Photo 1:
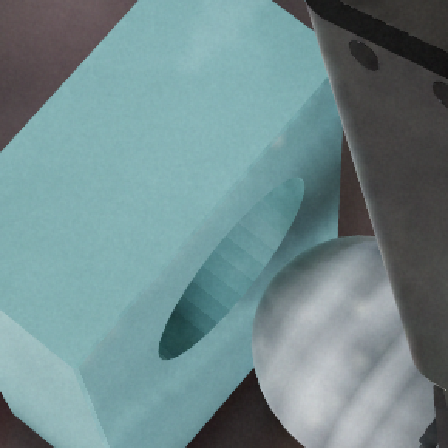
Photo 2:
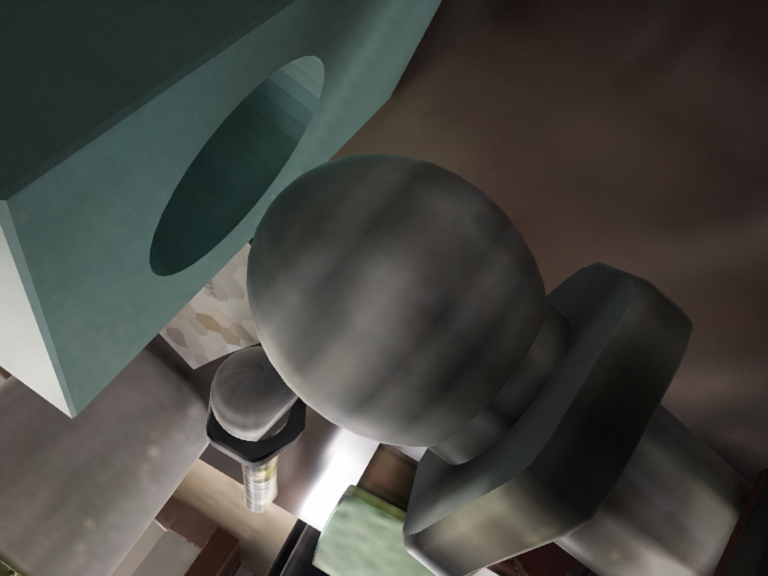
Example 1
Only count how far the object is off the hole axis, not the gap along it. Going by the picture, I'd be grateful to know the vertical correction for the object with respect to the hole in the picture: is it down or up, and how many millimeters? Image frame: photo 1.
Down, 4.9 mm

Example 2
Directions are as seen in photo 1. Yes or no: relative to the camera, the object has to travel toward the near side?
No

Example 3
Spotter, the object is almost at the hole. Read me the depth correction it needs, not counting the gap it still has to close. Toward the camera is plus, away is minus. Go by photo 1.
-2.5 mm

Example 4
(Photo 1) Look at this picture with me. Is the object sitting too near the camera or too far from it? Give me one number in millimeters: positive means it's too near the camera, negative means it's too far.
+2.5 mm

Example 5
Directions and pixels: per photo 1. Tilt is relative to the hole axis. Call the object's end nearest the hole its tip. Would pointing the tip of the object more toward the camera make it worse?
No

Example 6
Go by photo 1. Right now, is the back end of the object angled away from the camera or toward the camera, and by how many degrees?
Toward the camera, 2 degrees
